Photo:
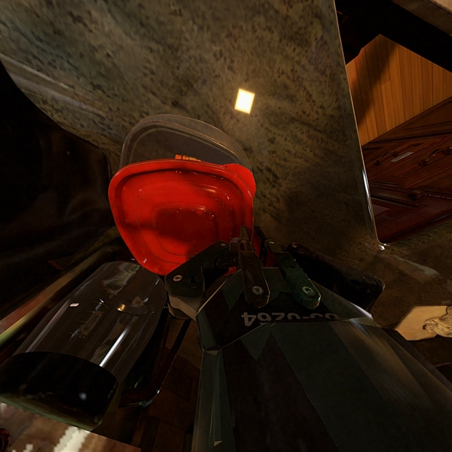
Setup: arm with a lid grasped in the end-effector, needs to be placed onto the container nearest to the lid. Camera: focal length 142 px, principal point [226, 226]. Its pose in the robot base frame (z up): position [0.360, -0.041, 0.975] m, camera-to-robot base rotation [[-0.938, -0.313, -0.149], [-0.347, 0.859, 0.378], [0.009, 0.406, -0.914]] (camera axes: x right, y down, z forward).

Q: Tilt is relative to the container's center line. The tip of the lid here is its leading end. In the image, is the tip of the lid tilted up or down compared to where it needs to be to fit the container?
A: up
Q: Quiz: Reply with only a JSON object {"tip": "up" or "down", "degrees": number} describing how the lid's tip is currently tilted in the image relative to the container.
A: {"tip": "up", "degrees": 8}
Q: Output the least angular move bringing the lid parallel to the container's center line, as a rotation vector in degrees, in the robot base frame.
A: [8, 2, 0]
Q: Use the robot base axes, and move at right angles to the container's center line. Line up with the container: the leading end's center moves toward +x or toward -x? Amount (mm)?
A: +x, 19 mm
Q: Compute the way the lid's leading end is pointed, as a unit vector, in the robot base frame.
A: [0.03, -0.13, -0.99]
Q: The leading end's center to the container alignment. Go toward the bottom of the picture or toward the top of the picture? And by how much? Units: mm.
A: Up, 30 mm
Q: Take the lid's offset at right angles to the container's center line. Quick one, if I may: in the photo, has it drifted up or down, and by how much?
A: Down, 30 mm
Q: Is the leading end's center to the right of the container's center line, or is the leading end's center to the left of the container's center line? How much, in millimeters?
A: Right, 9 mm
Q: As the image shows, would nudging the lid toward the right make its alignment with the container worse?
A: Yes
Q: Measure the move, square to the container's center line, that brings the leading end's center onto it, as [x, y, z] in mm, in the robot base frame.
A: [18.6, -25.0, 0.0]
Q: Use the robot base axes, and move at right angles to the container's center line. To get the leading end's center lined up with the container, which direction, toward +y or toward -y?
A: -y
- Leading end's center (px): [190, 228]
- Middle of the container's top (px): [183, 201]
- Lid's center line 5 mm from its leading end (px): [189, 230]
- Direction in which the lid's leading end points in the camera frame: [0.01, -0.53, 0.85]
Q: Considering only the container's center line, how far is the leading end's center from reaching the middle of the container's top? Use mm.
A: Can't tell exactly from this far: about 7 to 27 mm. A closer look would settle it.
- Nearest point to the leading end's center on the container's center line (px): [179, 204]
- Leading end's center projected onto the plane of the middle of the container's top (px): [192, 223]
